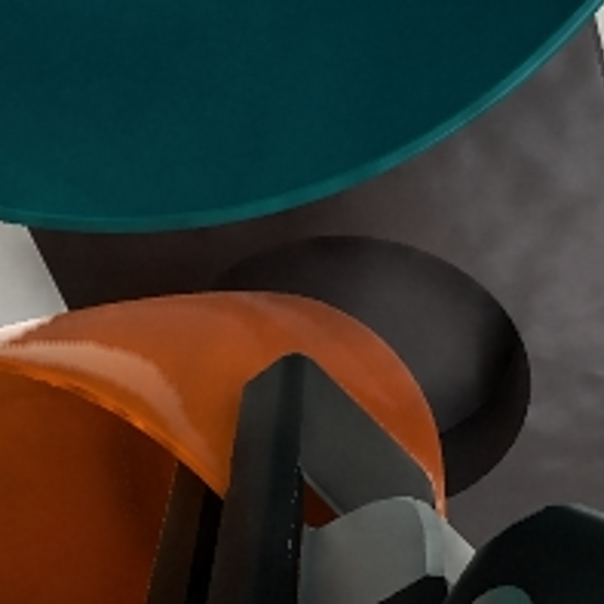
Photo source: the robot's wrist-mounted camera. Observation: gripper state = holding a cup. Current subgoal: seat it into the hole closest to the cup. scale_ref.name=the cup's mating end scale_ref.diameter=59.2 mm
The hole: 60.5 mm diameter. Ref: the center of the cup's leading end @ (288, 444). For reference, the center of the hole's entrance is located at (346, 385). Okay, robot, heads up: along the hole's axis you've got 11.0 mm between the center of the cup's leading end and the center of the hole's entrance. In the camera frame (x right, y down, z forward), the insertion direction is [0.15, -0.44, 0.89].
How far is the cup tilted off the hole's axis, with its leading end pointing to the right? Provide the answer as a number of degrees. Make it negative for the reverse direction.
18

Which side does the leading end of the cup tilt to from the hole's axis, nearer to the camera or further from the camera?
further

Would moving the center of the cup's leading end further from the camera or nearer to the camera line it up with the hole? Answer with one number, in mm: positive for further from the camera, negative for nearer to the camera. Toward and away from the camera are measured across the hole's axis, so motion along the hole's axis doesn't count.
-4.1
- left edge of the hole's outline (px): (172, 369)
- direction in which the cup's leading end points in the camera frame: [0.44, -0.09, 0.89]
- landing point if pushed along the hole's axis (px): (292, 399)
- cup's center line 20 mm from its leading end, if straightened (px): (279, 540)
